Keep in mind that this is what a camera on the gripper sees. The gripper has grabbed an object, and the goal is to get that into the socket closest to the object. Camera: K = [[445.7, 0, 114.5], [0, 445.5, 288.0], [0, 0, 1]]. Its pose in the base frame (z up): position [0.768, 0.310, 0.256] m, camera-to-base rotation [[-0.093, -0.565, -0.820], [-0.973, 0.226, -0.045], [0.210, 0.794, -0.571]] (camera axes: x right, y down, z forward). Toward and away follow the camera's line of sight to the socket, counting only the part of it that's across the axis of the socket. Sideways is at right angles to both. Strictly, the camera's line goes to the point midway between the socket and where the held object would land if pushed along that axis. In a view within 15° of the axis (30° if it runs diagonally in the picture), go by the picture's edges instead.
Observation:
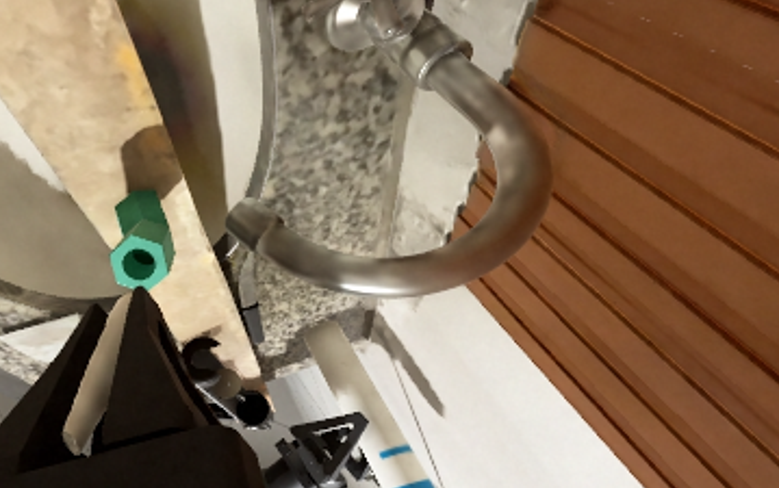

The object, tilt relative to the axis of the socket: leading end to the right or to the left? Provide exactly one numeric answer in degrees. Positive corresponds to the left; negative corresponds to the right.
-1.2

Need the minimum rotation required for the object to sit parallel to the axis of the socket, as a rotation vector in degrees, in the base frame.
[1, -1, 0]

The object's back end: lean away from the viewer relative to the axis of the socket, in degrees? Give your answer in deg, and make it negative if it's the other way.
-0.3

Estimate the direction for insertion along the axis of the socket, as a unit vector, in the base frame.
[-0.56, -0.33, -0.76]

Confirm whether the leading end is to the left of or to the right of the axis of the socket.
Right

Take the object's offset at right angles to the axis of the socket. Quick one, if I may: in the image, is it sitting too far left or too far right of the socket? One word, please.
right

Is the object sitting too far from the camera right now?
No

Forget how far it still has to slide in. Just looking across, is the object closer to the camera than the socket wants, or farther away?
closer
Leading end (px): (135, 312)
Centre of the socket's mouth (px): (138, 264)
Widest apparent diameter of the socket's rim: 34 px
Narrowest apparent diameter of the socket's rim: 31 px
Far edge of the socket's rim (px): (131, 278)
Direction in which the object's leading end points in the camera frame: [0.23, -0.34, 0.91]

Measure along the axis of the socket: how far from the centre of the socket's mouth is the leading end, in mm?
Hard to tell at this size: probably 63 to 89 mm. A closer look would settle it.
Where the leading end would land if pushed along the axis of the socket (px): (157, 261)
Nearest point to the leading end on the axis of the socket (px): (110, 316)
